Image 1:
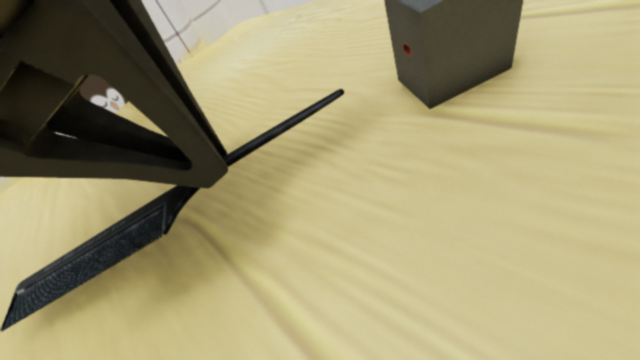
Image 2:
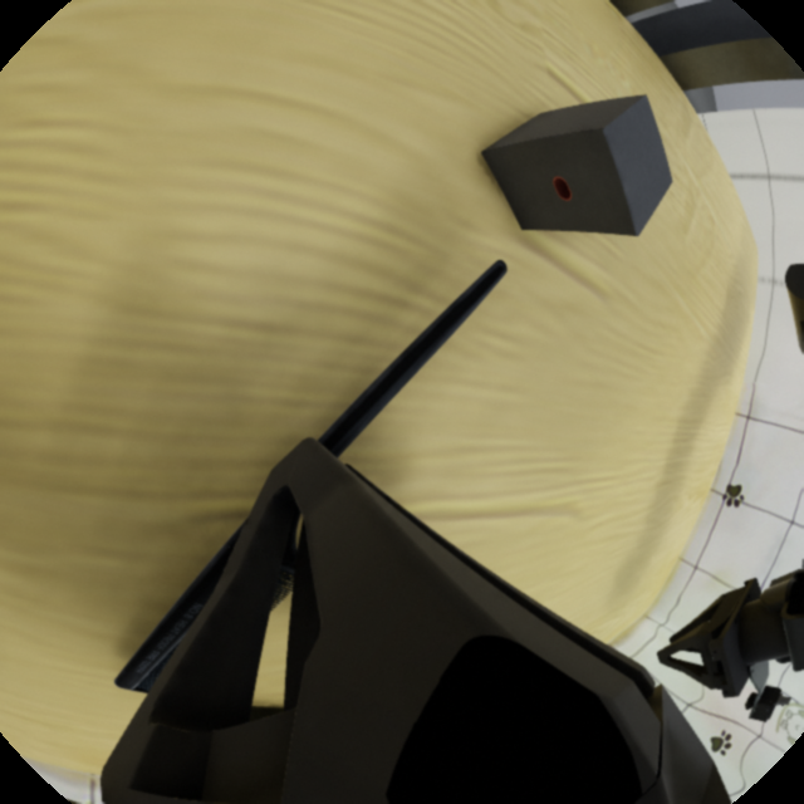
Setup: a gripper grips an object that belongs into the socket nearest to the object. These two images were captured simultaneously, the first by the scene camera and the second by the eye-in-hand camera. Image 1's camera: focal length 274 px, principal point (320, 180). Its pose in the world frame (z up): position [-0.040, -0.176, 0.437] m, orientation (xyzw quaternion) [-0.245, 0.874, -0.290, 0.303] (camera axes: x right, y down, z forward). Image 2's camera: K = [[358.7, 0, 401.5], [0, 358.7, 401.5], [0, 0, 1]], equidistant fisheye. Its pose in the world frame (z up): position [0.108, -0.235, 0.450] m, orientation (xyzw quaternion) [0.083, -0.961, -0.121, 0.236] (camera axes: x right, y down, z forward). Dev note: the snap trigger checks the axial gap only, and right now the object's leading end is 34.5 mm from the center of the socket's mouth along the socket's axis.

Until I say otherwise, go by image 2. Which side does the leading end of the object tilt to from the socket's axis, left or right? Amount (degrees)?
Right, 1 degree

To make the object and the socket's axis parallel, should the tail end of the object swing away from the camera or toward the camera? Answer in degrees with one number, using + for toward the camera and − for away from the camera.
3

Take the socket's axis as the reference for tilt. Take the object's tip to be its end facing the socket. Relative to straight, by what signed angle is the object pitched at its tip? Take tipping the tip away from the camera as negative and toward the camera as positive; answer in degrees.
+3°

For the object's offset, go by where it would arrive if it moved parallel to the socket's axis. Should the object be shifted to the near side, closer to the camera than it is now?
Yes
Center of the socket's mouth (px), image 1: (407, 49)
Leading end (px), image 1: (343, 90)
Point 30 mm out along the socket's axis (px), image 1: (348, 80)
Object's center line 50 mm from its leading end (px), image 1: (252, 144)
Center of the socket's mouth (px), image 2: (562, 188)
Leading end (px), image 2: (504, 263)
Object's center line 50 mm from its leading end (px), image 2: (368, 403)
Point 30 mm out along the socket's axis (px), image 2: (509, 240)
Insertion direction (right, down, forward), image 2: [0.67, -0.73, 0.11]
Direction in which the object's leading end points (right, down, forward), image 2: [0.69, -0.72, 0.05]
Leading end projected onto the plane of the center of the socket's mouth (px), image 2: (565, 201)
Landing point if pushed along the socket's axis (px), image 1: (412, 54)
